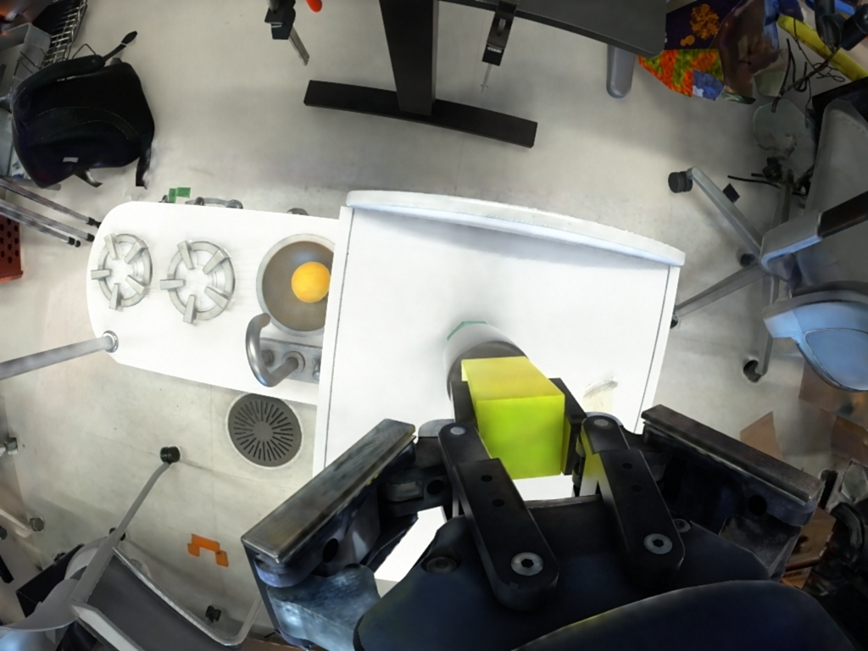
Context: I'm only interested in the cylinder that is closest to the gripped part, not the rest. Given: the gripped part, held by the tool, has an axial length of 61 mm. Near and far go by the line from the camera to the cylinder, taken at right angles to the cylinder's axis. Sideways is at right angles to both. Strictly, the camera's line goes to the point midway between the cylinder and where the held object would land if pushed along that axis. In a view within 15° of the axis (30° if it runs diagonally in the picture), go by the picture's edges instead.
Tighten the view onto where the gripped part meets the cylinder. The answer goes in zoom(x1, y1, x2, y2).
zoom(410, 270, 570, 430)
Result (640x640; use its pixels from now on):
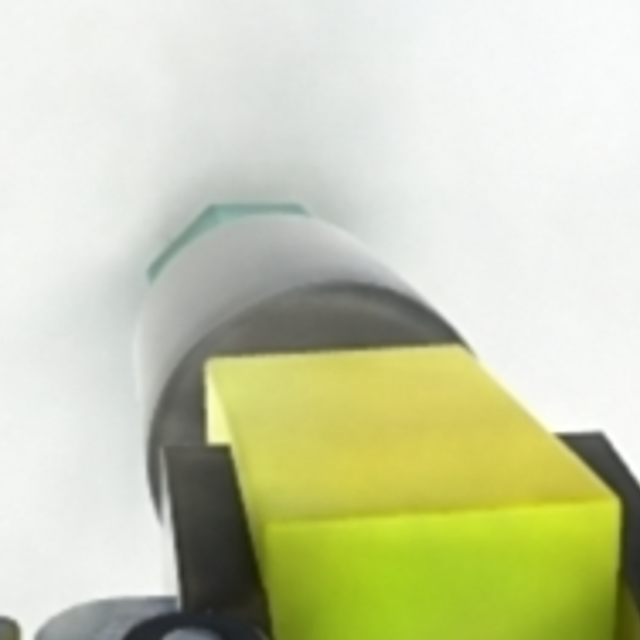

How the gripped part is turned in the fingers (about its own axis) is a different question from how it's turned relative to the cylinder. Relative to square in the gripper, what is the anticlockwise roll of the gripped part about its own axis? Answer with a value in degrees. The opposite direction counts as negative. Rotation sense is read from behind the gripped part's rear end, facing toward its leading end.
1.4

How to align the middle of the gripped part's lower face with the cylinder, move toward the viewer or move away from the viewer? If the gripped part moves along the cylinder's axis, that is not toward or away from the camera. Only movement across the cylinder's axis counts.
away

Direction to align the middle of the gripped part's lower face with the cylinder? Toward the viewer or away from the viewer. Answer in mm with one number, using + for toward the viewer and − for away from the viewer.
-2.0

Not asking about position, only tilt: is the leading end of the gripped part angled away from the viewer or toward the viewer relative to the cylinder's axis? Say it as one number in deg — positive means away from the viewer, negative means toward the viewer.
0.3

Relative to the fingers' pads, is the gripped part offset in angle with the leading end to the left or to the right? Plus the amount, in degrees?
left, 0.3°

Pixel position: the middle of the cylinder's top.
(329, 462)

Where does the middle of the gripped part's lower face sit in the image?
(338, 477)

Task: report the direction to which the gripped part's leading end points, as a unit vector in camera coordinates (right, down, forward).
[-0.02, -0.14, 0.99]

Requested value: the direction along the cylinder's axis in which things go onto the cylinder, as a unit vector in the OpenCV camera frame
[-0.01, -0.15, 0.99]

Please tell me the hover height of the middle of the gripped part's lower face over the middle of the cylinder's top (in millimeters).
12.3 mm

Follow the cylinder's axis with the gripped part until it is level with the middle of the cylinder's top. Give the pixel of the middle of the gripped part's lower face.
(323, 448)

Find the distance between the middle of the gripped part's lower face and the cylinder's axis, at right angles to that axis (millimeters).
2.0 mm
